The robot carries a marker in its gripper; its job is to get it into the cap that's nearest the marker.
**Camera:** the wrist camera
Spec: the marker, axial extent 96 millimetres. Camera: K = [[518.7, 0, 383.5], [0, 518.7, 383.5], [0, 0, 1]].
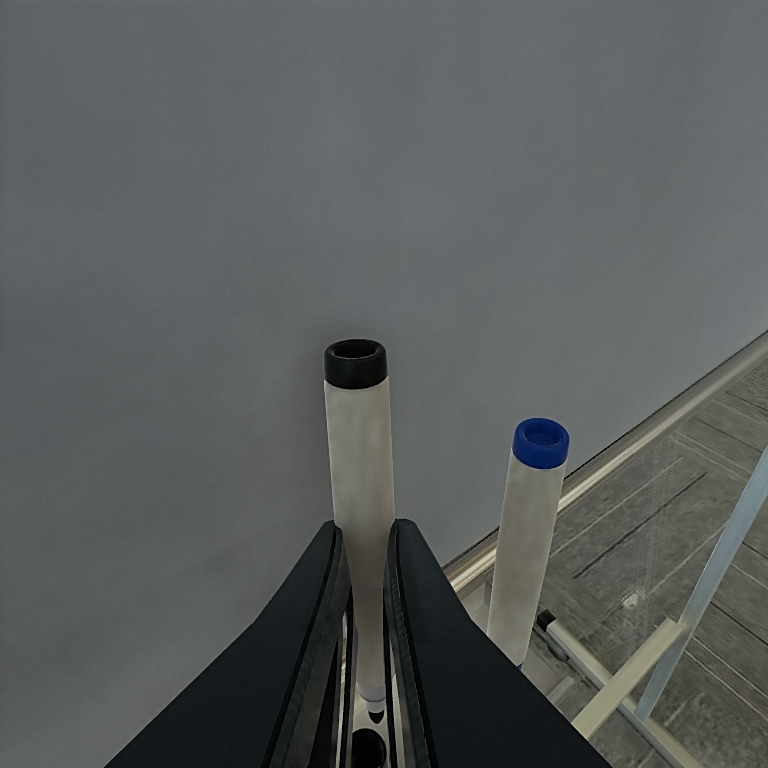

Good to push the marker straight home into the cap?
No. Tilt the marker's top 10° nearer to the camera, pivoting on its leading end. Shift the marker 4 mm to the left and 5 mm nearer to the camera. Then slide it straight in.
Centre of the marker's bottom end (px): [376, 721]
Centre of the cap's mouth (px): [364, 752]
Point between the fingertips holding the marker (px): [365, 549]
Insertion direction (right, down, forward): [0.03, 0.81, 0.58]
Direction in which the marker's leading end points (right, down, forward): [0.03, 0.90, 0.44]
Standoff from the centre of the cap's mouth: 3 mm
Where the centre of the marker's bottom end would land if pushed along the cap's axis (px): [377, 727]
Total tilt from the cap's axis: 10°
